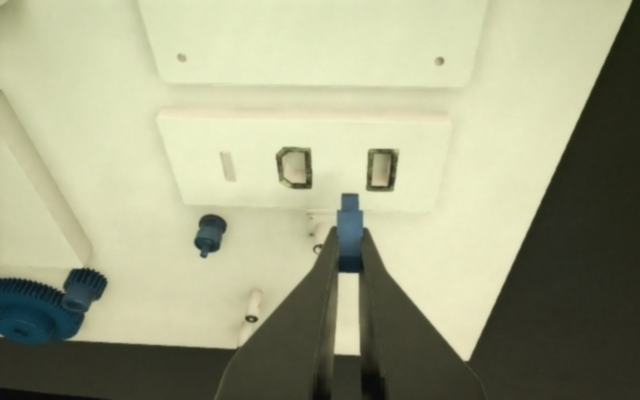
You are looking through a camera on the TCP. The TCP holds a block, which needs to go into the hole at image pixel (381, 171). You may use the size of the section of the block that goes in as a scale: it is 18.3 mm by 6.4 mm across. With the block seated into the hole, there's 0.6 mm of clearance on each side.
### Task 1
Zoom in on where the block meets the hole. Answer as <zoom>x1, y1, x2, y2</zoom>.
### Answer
<zoom>260, 120, 460, 320</zoom>
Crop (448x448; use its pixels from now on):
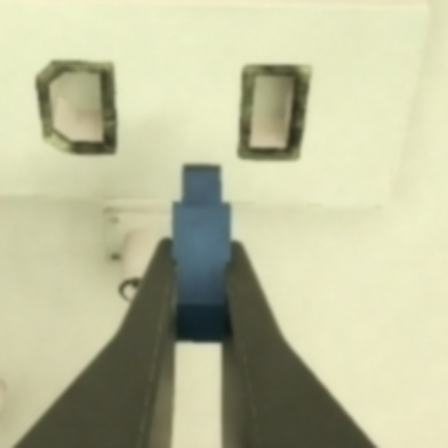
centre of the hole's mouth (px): (271, 115)
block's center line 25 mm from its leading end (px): (199, 319)
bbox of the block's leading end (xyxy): [181, 163, 221, 238]
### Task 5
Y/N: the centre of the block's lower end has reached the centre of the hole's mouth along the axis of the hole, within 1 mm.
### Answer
no
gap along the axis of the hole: 25.1 mm
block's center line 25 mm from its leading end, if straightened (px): (196, 319)
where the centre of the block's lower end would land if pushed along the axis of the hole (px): (203, 105)
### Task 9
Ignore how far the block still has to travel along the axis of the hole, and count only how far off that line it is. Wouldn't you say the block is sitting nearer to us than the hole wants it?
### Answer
Yes
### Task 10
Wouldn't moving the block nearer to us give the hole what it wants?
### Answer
No
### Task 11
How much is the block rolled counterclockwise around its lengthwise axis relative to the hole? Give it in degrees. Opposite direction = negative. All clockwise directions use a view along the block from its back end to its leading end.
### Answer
0
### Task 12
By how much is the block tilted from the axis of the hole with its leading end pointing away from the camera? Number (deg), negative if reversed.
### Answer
0
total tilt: 1°
